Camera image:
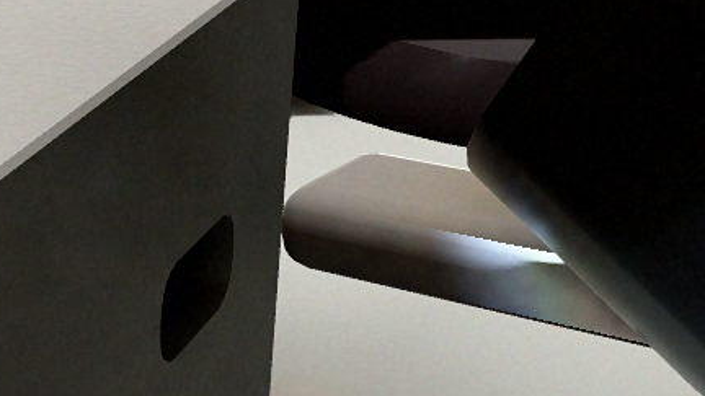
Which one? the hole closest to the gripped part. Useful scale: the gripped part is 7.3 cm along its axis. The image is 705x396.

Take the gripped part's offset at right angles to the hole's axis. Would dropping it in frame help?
Yes

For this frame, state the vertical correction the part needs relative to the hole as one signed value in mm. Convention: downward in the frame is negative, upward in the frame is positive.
-9.5 mm

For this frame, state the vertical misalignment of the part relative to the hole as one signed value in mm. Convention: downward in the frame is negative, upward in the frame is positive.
+9.5 mm

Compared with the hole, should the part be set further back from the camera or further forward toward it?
Further forward

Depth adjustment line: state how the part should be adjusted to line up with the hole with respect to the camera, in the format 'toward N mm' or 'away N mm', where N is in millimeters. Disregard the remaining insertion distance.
toward 6.6 mm

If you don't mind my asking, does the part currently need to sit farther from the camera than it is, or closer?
closer

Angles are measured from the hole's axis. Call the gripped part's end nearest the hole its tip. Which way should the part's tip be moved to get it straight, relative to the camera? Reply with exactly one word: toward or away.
toward
